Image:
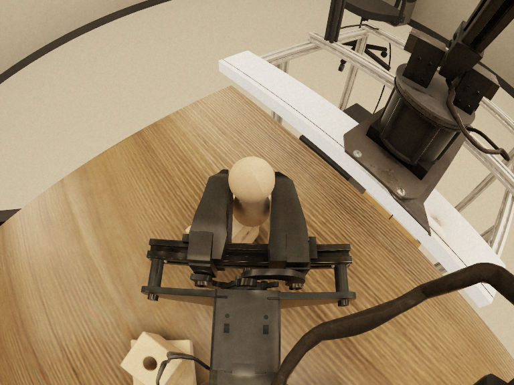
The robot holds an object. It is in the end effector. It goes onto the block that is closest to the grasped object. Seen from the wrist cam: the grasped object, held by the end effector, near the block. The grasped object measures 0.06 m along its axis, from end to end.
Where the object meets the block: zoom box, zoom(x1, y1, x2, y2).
zoom(130, 70, 380, 320)
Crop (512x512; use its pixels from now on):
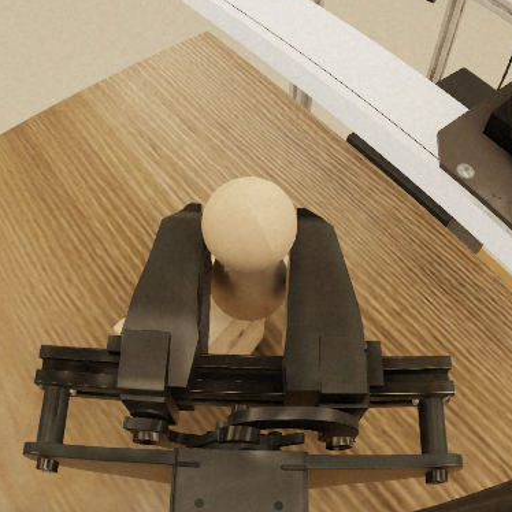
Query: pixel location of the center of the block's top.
[205, 291]
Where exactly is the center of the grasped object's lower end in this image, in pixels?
[249, 281]
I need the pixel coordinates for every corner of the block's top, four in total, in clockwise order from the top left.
[111, 328], [234, 213], [295, 256], [172, 384]
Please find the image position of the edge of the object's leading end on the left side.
[209, 284]
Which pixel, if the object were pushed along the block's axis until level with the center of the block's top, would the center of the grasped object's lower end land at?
[248, 304]
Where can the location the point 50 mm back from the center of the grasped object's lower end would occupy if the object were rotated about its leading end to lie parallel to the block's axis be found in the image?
[250, 173]
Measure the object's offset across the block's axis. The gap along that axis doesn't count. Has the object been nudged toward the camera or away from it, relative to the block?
Toward it
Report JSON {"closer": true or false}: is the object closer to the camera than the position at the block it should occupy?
{"closer": true}
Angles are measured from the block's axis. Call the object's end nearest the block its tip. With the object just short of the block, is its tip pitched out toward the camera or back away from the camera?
Back away from the camera
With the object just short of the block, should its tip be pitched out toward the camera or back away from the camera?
Out toward the camera
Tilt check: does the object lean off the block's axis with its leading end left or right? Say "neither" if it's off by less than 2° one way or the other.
neither
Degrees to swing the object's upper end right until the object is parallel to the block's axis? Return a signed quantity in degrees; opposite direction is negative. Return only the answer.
+1
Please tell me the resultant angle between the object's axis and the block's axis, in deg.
15°
